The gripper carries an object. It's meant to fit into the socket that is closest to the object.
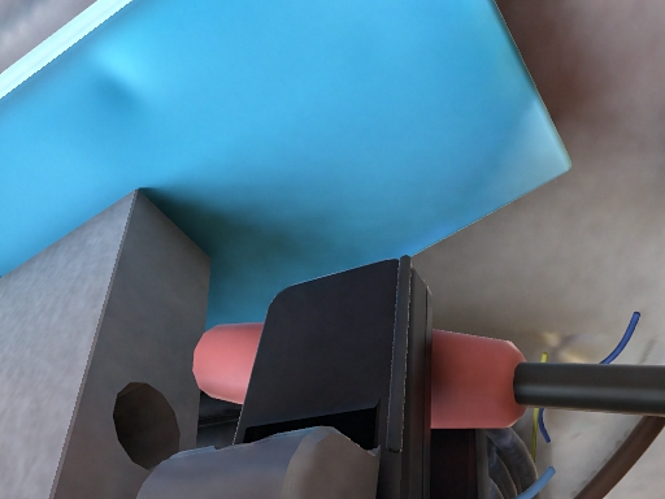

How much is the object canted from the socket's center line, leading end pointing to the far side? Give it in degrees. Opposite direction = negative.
21
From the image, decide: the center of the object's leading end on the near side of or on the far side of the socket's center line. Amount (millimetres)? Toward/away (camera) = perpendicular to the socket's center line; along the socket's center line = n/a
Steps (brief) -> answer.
Leading end at [212, 360], socket at [148, 425]
Gap along the axis ≈ 13.2 mm
Pushed straight in, it lands at [152, 392]
Its miss has a component of 17.6 px to the far side
Scale that way ≈ 3.88 px/mm
Offset = 17.6 / 3.88 = 4.5 mm
Answer: 4.5 mm to the far side
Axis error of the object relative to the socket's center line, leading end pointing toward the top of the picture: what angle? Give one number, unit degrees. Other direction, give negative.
21
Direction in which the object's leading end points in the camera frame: [-0.81, 0.07, 0.58]
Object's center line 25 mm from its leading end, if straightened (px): [339, 293]
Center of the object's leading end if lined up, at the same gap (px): [211, 392]
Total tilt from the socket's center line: 30 deg
